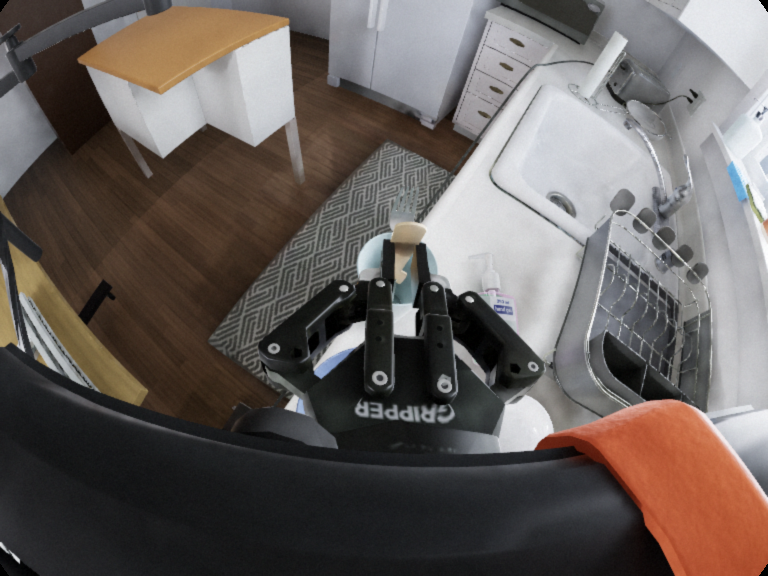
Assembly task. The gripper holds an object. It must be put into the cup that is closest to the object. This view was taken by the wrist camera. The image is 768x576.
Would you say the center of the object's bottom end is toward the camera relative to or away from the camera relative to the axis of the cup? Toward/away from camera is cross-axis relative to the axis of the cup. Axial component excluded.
Toward
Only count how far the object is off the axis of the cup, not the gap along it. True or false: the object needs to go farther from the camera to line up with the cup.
True
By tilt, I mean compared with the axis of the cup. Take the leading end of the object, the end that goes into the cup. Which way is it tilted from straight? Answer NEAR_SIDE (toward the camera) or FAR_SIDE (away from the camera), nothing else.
FAR_SIDE
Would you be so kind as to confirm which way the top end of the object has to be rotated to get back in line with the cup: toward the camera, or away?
Away
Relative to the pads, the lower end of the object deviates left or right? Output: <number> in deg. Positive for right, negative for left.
-0.2
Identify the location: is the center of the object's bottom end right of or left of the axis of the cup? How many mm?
Left, 5.7 mm
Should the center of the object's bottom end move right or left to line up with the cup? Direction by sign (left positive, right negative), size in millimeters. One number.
-5.7
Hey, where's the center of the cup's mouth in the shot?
(398, 266)
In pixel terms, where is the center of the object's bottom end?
(387, 281)
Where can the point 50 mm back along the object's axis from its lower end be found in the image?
(392, 270)
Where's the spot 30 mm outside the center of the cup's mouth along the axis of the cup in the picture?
(403, 252)
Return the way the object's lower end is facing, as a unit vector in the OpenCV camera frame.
[-0.07, 0.17, 0.98]
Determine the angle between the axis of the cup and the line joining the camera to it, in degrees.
28.9 degrees
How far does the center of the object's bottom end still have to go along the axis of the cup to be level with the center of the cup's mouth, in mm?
13.9 mm
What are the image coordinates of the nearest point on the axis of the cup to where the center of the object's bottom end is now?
(400, 260)
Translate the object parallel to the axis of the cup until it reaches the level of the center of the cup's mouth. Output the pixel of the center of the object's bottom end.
(385, 287)
